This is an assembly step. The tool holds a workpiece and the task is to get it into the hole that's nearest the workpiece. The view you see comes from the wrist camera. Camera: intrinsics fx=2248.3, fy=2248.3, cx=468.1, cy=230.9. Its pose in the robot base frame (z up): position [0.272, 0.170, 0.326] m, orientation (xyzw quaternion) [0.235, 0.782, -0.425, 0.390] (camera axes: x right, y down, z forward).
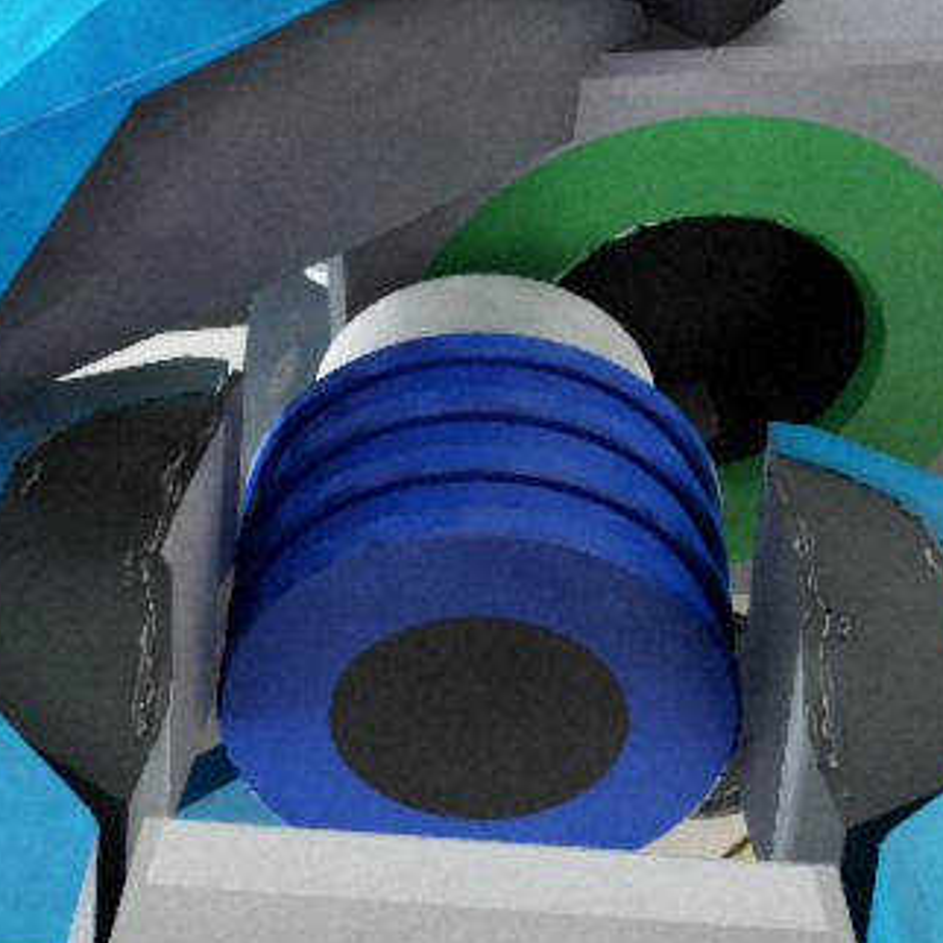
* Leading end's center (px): [484, 403]
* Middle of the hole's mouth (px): [696, 359]
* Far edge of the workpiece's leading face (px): [512, 526]
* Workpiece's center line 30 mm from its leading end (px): [480, 639]
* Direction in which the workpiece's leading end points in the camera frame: [0.02, -0.59, 0.81]
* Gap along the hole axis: 0.46 cm
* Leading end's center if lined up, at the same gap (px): [704, 391]
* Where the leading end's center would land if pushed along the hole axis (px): [480, 370]
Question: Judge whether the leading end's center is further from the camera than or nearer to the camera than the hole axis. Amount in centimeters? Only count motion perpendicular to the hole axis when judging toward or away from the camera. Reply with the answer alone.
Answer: Nearer, 0.37 cm
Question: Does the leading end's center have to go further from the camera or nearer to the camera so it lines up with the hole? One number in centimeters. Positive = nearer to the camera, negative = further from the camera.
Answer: -0.37
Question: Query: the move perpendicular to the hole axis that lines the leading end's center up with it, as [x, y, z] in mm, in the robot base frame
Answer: [-12.2, -1.1, -16.8]
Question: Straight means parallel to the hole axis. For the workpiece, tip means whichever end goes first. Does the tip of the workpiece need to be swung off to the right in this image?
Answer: No.
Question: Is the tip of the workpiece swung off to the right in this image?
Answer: Yes.
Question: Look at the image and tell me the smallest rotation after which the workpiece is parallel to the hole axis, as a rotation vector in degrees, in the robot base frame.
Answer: [-6, 1, 2]
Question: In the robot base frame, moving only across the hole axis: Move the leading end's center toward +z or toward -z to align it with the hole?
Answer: -z
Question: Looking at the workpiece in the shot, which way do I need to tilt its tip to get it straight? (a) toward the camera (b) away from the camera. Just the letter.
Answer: a
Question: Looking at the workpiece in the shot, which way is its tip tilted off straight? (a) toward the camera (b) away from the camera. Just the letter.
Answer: b
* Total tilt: 6°
